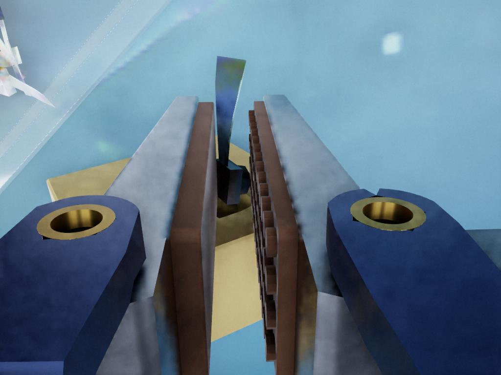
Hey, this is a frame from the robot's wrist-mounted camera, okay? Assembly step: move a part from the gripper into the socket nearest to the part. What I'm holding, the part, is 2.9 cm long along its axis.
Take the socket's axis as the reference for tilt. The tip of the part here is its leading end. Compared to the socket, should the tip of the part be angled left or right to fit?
Right.
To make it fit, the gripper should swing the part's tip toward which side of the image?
Right
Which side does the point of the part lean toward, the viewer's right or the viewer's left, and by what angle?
The viewer's left, 11°
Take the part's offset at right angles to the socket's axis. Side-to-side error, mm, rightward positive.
1.6 mm
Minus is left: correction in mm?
-1.6 mm
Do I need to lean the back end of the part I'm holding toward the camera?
Yes.
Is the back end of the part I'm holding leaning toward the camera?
No.
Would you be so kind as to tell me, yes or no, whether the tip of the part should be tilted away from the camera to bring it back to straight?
Yes
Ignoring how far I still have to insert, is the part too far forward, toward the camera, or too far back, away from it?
It's too far forward.
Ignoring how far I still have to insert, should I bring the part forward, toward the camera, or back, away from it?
I should bring it back.
